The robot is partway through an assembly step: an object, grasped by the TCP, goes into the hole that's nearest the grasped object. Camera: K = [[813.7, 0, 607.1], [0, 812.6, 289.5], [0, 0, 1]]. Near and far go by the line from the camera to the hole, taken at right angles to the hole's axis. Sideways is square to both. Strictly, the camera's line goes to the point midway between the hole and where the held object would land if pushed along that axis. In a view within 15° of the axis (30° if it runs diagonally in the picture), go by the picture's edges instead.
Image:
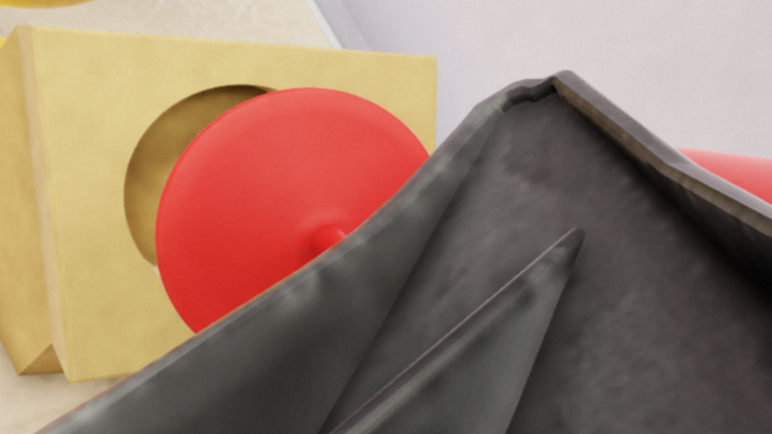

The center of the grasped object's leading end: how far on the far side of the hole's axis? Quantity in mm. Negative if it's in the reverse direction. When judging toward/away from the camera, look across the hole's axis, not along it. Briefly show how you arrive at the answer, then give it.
Leading end at (313, 234), hole at (251, 199)
Gap along the axis ≈ 82.7 mm
Pushed straight in, it lands at (224, 186)
Its miss has a component of 30.1 px to the near side
Scale that way ≈ 3.06 px/mm
Offset = 30.1 / 3.06 = 9.8 mm
Final answer: -9.8

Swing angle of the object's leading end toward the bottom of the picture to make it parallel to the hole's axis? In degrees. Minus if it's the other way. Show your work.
Leading end at (313, 234)
10 mm back along its center line: (329, 243)
If it were straight, that would be at (328, 242)
The difference has a component of 0.0 px toward the top of the picture
At about 3.97 px/mm, that's 0.0 / 3.97 = 0.0 mm
Its tail end leans asin(0.0 / 10) = 0° that way
Final answer: 0
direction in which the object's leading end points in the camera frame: [-0.64, -0.26, 0.72]
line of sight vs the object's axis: 24 degrees
